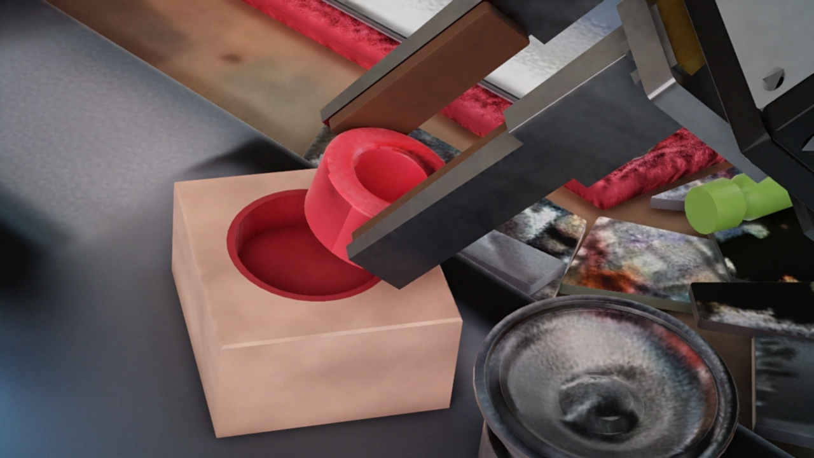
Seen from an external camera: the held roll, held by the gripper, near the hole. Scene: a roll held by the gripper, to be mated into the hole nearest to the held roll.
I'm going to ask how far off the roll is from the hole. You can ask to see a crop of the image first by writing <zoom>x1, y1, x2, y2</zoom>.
<zoom>160, 0, 590, 430</zoom>
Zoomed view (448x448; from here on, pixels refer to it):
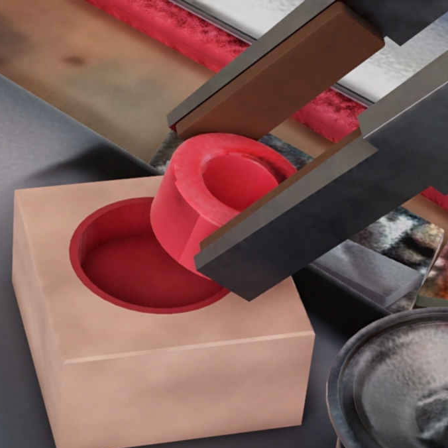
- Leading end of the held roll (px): (218, 233)
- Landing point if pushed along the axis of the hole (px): (215, 260)
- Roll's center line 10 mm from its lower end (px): (234, 200)
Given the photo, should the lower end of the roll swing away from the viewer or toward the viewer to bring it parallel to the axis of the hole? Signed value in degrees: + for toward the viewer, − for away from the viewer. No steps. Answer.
1
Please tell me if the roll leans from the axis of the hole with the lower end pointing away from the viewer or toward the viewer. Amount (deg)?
1 degree away
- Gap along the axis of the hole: 7.6 mm
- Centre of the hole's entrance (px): (157, 253)
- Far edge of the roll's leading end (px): (222, 186)
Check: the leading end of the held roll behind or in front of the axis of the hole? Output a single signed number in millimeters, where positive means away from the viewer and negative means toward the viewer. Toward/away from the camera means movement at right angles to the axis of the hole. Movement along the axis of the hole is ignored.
-0.4
